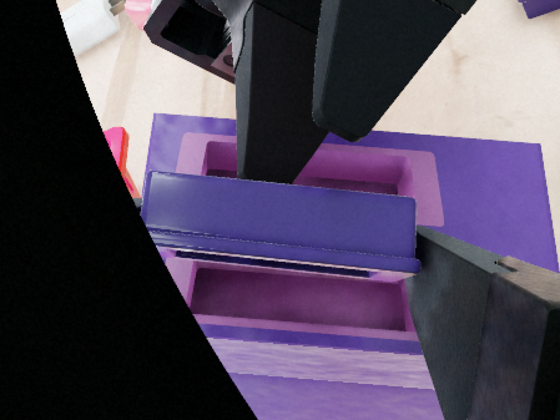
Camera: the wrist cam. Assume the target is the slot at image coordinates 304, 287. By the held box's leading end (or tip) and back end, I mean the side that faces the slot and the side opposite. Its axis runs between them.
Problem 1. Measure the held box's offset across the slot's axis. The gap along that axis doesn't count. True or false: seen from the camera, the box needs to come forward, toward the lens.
True
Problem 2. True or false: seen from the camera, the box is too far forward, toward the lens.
False
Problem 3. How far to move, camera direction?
2.0 mm toward the camera.
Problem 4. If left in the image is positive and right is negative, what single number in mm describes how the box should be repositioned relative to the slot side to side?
-10.4 mm
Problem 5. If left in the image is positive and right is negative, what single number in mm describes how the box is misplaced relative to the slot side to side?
+10.4 mm
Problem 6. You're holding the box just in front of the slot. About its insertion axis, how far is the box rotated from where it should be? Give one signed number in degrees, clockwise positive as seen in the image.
+2°
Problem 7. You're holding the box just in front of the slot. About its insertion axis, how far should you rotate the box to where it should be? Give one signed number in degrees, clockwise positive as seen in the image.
-2°
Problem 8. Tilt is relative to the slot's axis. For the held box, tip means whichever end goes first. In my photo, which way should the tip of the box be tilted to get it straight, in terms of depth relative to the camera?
Toward the camera
